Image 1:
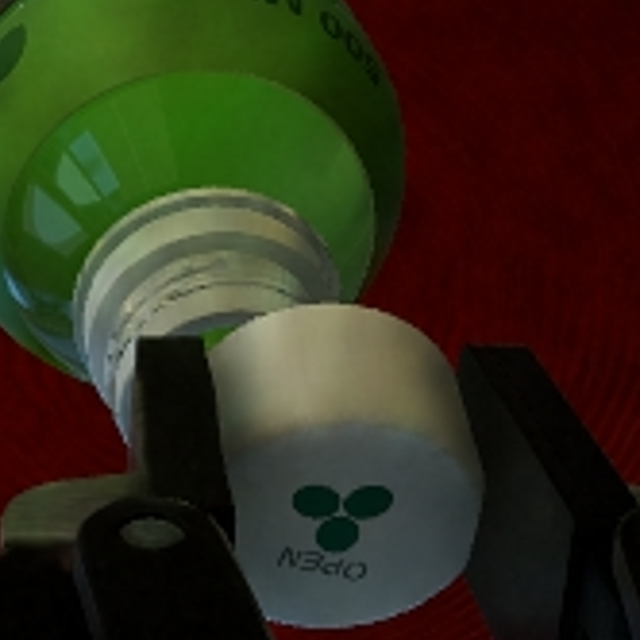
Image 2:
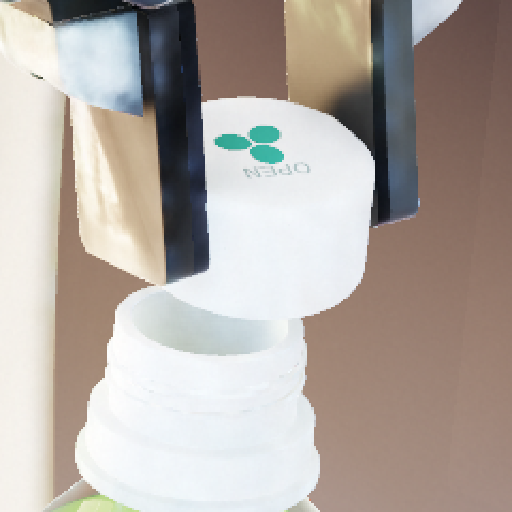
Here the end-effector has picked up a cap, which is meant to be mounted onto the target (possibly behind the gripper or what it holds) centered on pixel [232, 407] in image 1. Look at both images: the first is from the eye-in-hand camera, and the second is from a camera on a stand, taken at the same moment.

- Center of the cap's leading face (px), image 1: [317, 410]
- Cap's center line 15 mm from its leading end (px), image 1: [335, 511]
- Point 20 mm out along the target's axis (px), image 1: [261, 523]
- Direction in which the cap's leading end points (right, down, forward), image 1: [-0.03, -0.53, 0.85]
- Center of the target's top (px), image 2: [210, 320]
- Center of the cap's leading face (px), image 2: [251, 262]
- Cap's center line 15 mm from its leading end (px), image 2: [262, 166]
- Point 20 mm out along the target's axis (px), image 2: [222, 182]
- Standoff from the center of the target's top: 5.5 mm
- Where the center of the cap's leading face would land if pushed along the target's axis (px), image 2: [247, 299]
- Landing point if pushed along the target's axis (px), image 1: [307, 381]
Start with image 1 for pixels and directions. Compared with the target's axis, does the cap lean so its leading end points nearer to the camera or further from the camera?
Nearer
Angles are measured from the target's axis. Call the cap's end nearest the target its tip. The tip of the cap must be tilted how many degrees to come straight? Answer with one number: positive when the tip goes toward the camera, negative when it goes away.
-5°
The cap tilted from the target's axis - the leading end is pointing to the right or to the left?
Right
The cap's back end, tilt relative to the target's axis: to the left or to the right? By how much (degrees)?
Left, 5°
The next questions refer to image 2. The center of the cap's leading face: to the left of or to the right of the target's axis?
Right
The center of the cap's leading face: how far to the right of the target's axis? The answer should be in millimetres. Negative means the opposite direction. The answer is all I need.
+4.7
